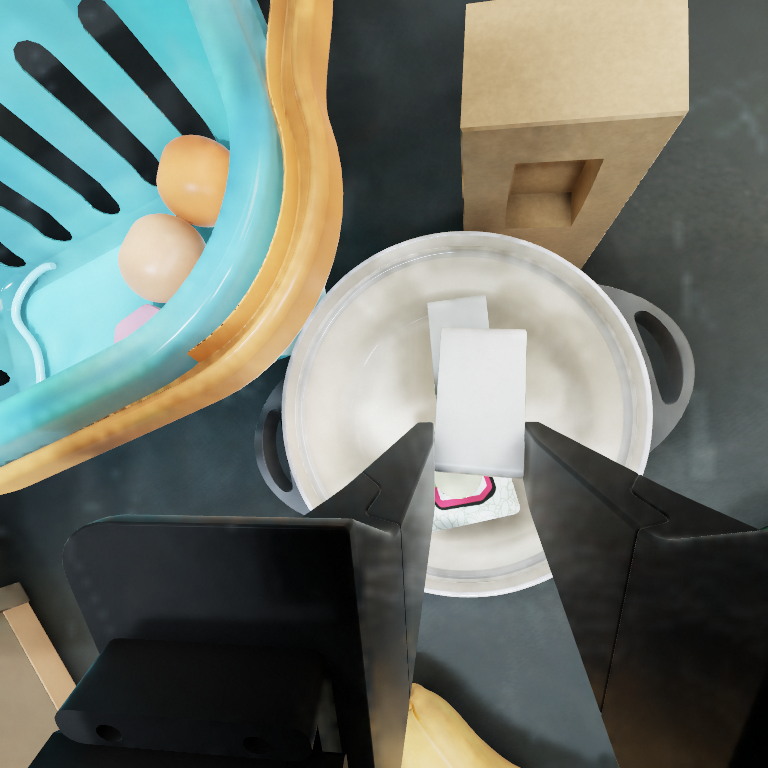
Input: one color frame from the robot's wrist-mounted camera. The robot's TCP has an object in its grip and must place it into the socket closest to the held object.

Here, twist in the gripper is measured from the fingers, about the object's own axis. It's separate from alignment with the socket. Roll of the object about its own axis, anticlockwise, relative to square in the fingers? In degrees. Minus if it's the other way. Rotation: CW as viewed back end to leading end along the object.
3
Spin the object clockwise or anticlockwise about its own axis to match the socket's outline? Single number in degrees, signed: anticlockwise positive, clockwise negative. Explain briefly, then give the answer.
Across its leading end, its midline runs from (443, 345) to (516, 348)
Matched to the socket, that would run from (443, 345) to (517, 347)
So it's rolled about 2° clockwise
Final answer: 2
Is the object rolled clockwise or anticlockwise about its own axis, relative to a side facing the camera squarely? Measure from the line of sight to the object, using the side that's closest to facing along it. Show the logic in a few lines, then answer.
Across its leading end, its midline runs from (443, 345) to (516, 348)
Square to the camera, that would run from (443, 345) to (517, 347)
So it's rolled about 2° clockwise
Final answer: clockwise
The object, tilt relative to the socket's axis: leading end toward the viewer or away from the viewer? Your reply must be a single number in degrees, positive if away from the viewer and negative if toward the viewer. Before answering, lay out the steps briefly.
If it were straight, the object would be seen about 79° from end-on
It's seen about 73° from end-on
Its back end leans 79 - 73 = 6° toward the viewer, so its leading end points away from the viewer
Final answer: 6
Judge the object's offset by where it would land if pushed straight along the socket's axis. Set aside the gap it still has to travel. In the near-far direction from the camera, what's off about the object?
It's too near the camera.
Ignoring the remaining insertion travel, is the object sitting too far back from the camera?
No.
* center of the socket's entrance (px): (546, 199)
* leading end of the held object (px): (479, 346)
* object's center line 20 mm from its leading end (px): (476, 414)
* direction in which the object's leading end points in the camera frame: [0.08, -0.98, 0.19]
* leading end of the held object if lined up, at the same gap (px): (542, 351)
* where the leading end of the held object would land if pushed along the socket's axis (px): (485, 193)
